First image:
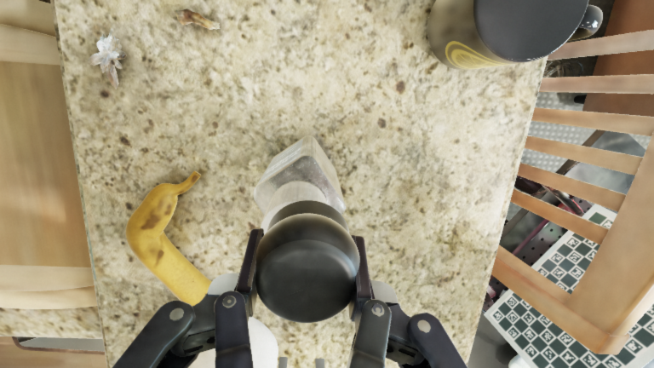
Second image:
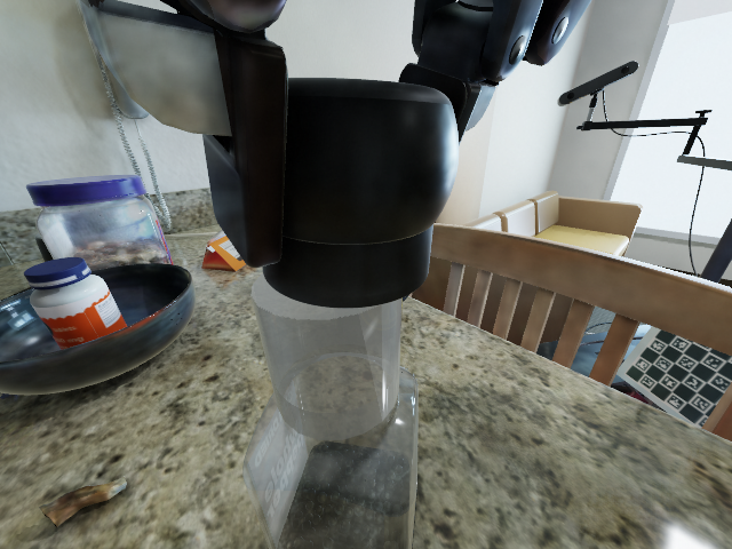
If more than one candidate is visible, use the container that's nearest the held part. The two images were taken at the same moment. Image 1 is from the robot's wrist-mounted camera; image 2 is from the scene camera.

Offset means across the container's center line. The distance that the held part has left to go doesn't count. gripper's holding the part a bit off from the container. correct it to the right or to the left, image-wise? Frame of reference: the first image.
to the left

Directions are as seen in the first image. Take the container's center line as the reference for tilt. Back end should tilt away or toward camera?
toward

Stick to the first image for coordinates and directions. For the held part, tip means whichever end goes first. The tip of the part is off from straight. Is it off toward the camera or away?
toward

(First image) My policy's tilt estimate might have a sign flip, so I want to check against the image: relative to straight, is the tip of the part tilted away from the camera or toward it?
The tip is tilted toward the camera.
